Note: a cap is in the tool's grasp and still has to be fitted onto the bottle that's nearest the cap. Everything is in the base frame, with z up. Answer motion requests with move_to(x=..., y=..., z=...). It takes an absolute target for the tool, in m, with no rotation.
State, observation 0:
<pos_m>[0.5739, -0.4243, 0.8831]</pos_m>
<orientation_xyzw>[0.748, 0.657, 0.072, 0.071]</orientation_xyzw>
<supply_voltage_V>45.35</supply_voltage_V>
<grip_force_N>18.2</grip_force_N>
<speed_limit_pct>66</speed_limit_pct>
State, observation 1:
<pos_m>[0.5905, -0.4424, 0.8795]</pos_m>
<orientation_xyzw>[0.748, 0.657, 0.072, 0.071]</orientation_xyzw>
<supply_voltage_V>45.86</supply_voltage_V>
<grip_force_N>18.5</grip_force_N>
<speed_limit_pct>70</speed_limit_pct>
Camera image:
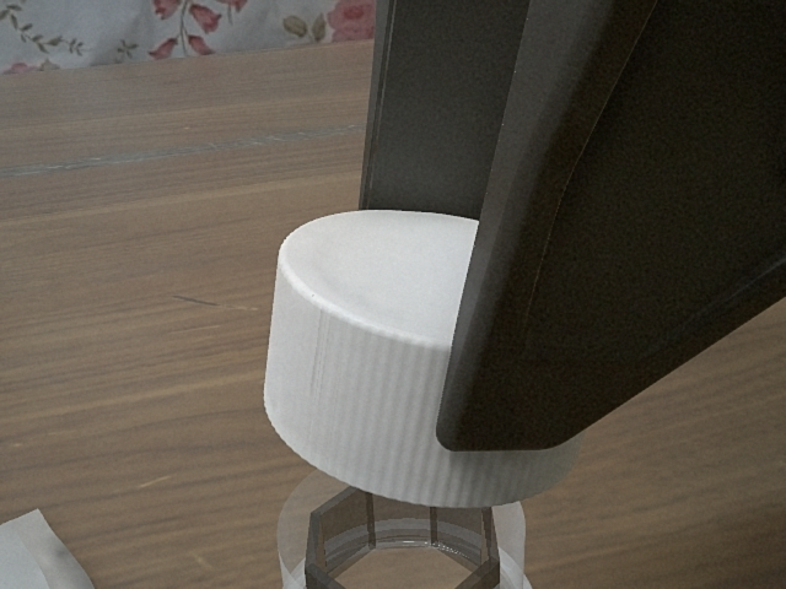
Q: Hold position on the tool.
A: move_to(x=0.5905, y=-0.4424, z=0.8795)

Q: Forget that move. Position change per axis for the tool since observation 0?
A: [0.0166, -0.0181, -0.0036]

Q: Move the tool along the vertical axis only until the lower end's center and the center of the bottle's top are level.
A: move_to(x=0.5905, y=-0.4424, z=0.8583)
